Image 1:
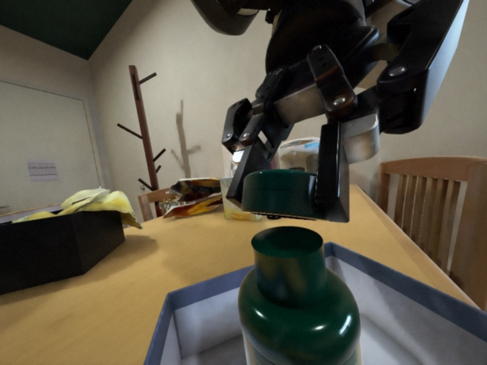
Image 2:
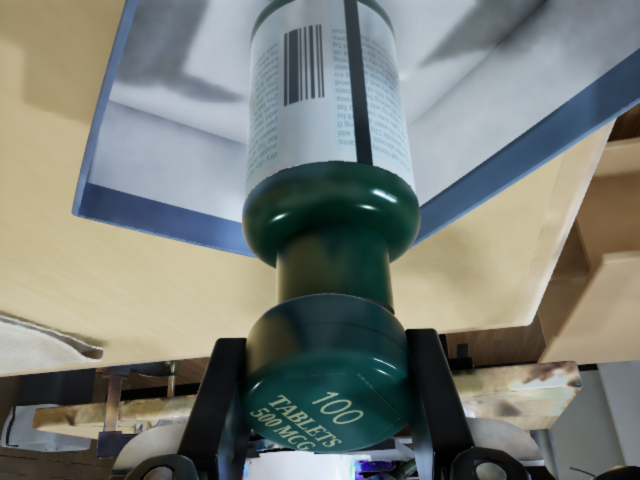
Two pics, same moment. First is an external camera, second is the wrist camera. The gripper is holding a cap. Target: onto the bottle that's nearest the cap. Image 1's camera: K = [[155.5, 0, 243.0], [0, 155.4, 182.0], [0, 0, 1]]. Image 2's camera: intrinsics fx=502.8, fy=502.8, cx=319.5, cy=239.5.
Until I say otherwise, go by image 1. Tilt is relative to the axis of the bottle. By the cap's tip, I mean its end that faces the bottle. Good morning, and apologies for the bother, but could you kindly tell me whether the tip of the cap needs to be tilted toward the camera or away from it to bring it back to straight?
Away
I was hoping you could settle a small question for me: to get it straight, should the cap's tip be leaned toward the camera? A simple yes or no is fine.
No
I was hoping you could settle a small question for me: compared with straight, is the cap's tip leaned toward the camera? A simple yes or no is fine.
Yes
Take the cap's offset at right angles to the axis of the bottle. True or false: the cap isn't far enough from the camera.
False
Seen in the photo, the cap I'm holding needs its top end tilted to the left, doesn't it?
Yes
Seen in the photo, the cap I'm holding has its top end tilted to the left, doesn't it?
No
